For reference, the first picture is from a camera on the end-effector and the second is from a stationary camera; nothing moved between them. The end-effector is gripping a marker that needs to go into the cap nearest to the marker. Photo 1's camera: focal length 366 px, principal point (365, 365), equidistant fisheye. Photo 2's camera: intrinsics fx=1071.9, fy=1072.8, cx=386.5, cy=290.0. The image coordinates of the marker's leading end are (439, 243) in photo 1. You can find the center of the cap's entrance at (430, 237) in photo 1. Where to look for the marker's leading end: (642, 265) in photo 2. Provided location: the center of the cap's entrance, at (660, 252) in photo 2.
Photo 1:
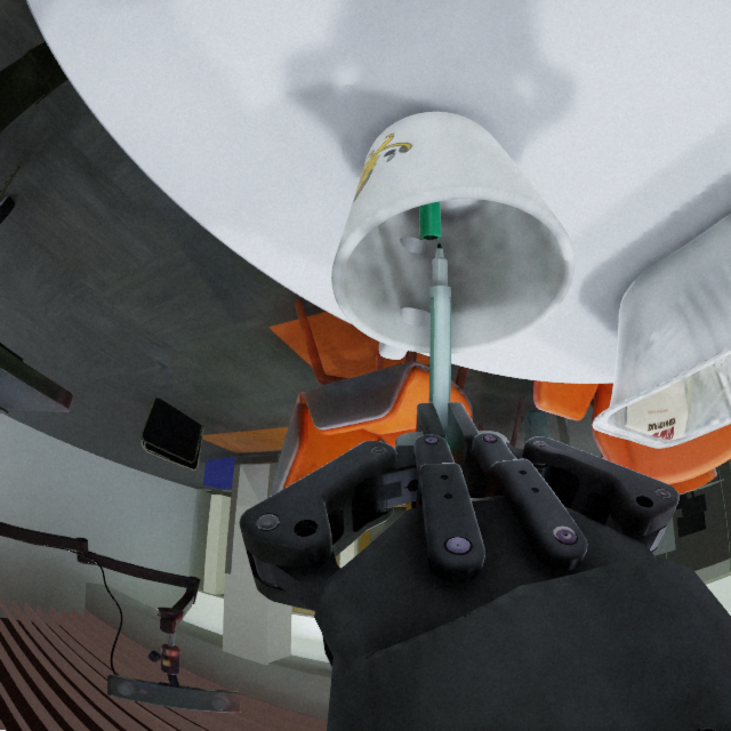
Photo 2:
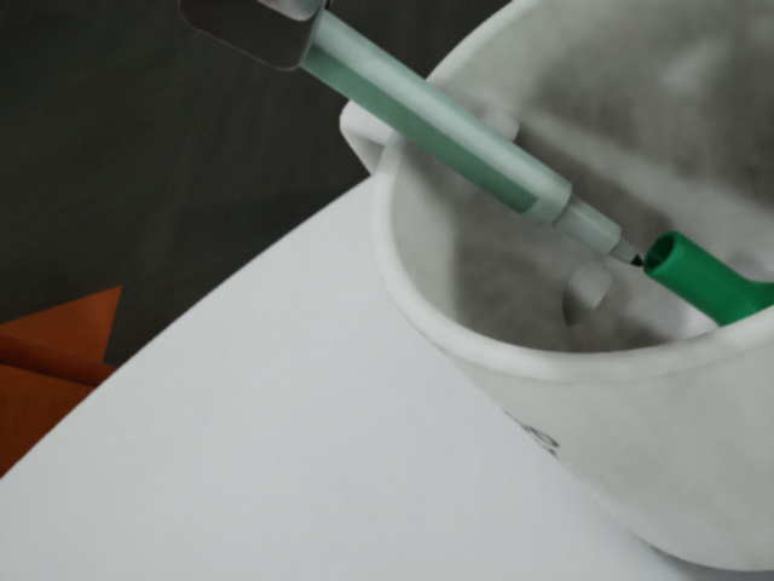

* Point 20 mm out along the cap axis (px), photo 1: (431, 278)
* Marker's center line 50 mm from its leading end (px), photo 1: (440, 348)
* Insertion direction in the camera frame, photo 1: [0.00, -1.00, -0.07]
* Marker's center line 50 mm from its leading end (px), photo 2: (428, 118)
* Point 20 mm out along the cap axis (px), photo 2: (579, 196)
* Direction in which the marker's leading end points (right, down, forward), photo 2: [0.82, 0.51, 0.27]
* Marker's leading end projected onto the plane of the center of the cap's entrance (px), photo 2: (651, 271)
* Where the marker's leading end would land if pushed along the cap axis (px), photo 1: (439, 238)

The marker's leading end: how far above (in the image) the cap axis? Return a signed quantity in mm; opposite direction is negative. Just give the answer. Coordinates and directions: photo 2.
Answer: -4

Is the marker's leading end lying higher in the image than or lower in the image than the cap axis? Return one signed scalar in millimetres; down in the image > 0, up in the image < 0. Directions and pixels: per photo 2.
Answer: 4

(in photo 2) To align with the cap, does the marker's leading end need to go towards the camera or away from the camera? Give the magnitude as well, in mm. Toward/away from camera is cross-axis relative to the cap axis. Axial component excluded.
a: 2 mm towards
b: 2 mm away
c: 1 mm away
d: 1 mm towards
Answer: b

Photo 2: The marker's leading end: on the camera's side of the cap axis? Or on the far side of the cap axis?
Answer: Camera's side

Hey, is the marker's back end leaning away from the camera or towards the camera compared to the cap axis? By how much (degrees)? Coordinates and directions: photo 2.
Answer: 0 degrees
